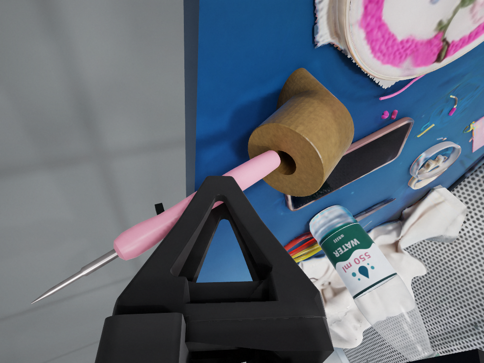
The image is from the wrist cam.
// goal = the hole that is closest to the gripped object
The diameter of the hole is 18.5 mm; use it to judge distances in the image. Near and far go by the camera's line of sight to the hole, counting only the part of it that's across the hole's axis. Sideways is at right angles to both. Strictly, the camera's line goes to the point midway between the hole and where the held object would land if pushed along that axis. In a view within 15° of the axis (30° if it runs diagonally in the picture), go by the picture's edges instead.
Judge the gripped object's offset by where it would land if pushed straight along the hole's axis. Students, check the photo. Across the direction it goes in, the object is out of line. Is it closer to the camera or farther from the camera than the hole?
Closer
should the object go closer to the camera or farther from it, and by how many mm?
farther from the camera, 1.6 mm
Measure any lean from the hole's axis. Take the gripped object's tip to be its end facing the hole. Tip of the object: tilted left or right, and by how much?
Right by 13°
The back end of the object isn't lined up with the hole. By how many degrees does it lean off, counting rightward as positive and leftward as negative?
-13°
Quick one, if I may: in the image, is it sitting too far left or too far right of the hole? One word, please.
left
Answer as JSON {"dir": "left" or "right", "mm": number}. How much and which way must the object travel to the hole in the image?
{"dir": "right", "mm": 6.0}
